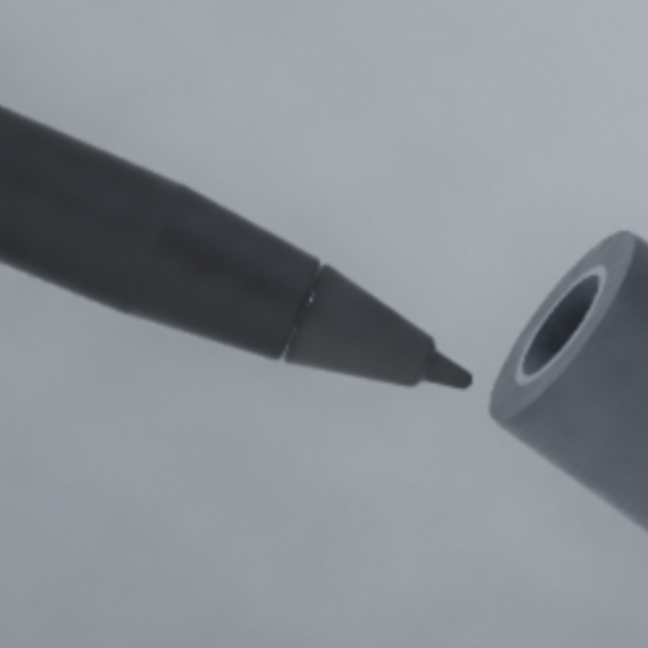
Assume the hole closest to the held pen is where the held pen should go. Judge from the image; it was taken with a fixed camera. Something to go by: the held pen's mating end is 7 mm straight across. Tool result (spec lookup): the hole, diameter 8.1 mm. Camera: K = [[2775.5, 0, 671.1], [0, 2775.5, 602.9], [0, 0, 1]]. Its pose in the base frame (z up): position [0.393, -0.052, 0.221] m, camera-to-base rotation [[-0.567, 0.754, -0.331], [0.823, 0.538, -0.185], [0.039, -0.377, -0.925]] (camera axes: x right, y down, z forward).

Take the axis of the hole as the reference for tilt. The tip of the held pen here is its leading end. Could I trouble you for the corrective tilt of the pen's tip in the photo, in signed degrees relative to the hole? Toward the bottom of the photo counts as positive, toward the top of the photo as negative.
+13°
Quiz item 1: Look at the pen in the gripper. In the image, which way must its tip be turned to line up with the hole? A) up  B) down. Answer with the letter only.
B
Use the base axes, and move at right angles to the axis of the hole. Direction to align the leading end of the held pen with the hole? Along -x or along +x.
-x
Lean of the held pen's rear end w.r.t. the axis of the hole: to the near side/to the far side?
Far side
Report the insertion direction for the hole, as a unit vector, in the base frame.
[-0.13, 0.86, -0.49]
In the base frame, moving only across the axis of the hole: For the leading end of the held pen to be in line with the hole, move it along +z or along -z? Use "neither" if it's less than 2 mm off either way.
neither
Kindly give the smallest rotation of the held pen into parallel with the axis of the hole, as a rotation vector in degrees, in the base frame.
[-12, -6, -8]
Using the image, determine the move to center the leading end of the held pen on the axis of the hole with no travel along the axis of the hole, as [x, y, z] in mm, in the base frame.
[-6.5, -0.2, 1.5]
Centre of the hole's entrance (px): (560, 325)
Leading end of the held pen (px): (472, 383)
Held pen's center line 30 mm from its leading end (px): (36, 200)
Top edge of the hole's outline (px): (597, 275)
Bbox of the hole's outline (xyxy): [522, 274, 599, 375]
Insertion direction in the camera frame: [0.77, 0.55, 0.34]
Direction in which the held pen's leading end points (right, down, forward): [0.91, 0.37, 0.18]
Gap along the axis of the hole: 3 mm
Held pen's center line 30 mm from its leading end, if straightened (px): (88, 105)
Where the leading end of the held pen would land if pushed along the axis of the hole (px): (505, 407)
